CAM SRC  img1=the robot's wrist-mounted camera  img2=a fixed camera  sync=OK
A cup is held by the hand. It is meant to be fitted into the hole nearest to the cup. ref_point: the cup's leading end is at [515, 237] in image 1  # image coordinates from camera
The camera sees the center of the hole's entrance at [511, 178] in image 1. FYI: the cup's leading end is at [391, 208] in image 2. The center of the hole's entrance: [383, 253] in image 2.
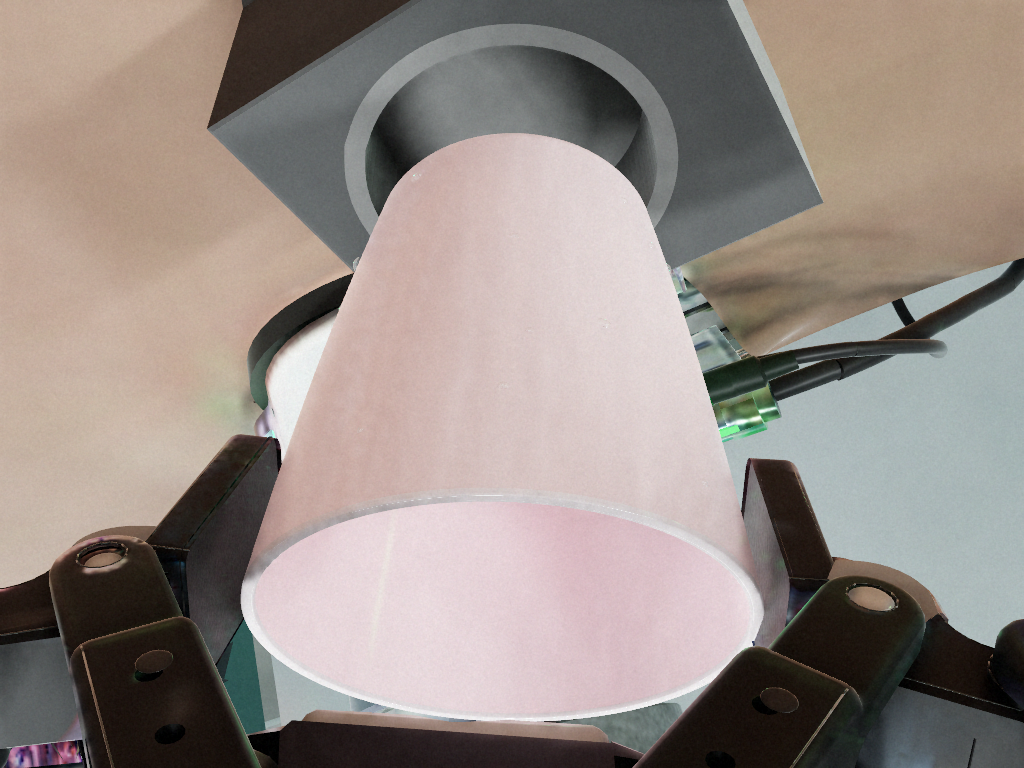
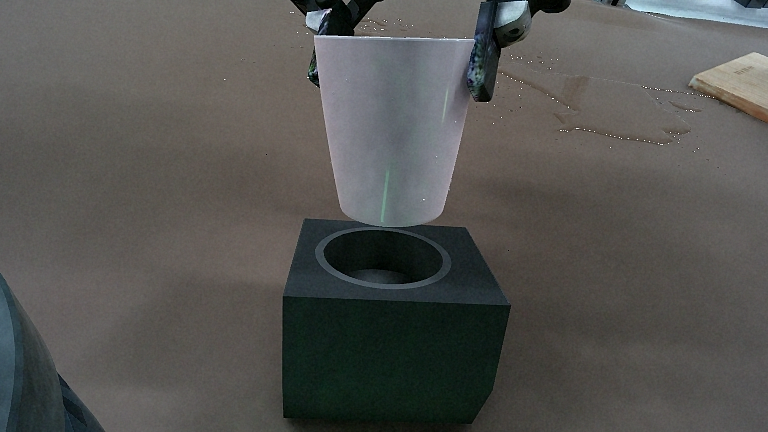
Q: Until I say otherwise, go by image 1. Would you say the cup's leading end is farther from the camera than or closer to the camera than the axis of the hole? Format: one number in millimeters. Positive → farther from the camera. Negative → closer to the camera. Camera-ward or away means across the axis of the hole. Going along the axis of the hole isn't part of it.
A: -4
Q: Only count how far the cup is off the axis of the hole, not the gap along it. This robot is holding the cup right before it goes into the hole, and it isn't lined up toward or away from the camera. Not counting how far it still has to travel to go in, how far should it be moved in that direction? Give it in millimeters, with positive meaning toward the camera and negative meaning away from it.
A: -4 mm
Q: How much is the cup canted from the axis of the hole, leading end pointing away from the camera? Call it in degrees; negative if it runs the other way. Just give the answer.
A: -2
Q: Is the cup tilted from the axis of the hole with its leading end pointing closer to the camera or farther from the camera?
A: Closer
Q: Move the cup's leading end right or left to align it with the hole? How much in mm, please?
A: 0 mm
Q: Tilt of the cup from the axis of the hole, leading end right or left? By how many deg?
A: Right, 3°
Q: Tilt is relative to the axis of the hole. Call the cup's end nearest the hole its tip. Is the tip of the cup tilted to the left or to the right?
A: The tip is tilted to the right.
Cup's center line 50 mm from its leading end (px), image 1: [508, 440]
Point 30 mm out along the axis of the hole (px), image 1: [515, 271]
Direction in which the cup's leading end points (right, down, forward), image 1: [0.03, -0.78, 0.62]
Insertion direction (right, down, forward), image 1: [-0.03, -0.76, 0.65]
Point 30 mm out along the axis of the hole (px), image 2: [388, 201]
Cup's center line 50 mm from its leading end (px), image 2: [394, 113]
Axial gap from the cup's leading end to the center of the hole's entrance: 25 mm
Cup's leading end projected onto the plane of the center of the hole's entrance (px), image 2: [387, 251]
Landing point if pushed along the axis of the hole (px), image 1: [512, 162]
